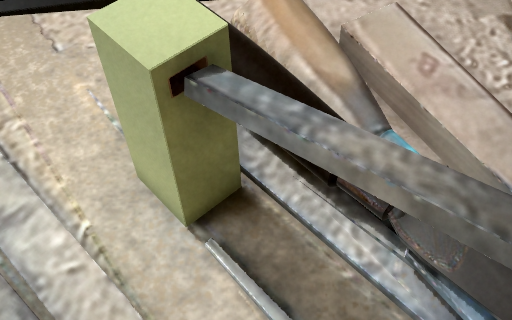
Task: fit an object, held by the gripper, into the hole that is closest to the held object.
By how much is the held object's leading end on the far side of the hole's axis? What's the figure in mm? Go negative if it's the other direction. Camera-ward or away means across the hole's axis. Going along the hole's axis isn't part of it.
1.0
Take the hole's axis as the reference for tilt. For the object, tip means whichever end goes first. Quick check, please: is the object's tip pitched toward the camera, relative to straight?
Yes
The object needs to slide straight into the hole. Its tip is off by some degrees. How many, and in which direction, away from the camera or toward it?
4 degrees, toward the camera.
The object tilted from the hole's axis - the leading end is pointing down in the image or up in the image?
down
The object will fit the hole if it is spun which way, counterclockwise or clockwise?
counterclockwise
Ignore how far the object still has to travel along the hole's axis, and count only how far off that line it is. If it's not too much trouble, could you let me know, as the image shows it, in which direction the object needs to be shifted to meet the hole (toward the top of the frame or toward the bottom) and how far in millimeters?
Toward the bottom of the frame, 1.3 mm
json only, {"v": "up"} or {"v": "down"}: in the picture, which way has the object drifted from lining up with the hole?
{"v": "up"}
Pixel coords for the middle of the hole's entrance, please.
(189, 77)
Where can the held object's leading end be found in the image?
(197, 78)
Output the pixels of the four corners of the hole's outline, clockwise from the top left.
(169, 78), (205, 56), (207, 75), (172, 97)
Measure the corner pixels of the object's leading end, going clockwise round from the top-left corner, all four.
(184, 76), (209, 61), (208, 81), (184, 96)
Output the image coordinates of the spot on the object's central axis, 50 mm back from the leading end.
(320, 138)
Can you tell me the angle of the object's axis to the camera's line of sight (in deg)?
57 degrees
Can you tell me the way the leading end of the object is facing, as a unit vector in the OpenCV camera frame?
[-0.81, -0.43, 0.41]
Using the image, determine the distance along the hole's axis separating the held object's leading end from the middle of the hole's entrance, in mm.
2.3 mm
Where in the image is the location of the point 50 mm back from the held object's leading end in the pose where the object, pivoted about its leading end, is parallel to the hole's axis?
(299, 161)
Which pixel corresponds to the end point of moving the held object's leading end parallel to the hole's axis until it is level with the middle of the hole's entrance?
(192, 75)
